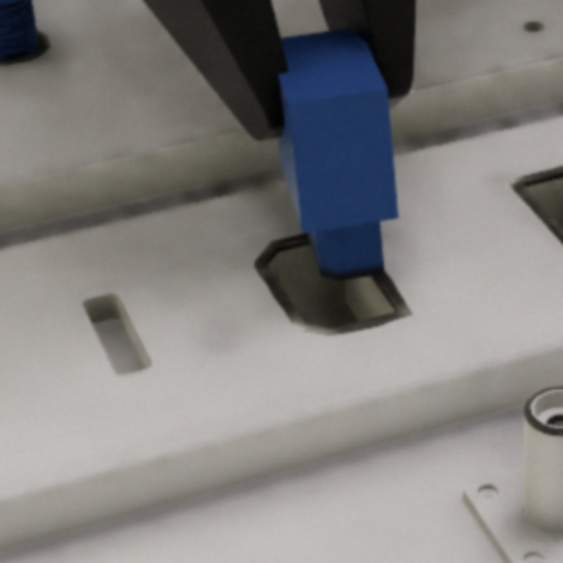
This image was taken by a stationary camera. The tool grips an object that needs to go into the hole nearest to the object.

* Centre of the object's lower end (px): (343, 249)
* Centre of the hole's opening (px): (327, 280)
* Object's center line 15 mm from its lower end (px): (333, 144)
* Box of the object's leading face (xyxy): [307, 217, 384, 280]
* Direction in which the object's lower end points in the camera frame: [0.08, 0.88, 0.48]
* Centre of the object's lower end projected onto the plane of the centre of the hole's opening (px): (344, 260)

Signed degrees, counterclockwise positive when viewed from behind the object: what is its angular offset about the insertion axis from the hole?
-11

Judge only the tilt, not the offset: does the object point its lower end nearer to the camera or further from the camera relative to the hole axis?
Nearer

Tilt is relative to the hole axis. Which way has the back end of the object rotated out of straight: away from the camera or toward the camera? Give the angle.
Away from the camera, 6°

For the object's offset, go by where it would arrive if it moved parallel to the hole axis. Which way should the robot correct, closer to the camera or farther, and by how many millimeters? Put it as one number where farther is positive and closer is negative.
-4.5 mm

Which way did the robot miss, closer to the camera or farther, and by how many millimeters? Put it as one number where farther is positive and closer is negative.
+4.5 mm

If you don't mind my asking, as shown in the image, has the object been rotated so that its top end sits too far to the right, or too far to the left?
Its top end sits 3° too far to the left.

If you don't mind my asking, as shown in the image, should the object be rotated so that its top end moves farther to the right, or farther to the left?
Its top end should move 3° farther to the right.

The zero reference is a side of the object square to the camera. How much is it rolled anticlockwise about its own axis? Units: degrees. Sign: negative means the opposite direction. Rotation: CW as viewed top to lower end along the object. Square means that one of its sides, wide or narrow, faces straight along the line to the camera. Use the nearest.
+6

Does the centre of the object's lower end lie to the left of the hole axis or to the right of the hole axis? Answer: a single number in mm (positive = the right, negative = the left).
+2.3

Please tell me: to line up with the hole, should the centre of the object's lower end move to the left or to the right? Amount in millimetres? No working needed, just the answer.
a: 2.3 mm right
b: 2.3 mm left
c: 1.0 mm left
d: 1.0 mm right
b

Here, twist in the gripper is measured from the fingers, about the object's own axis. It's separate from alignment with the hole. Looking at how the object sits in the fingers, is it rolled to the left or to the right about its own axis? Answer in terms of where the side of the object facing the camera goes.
Left
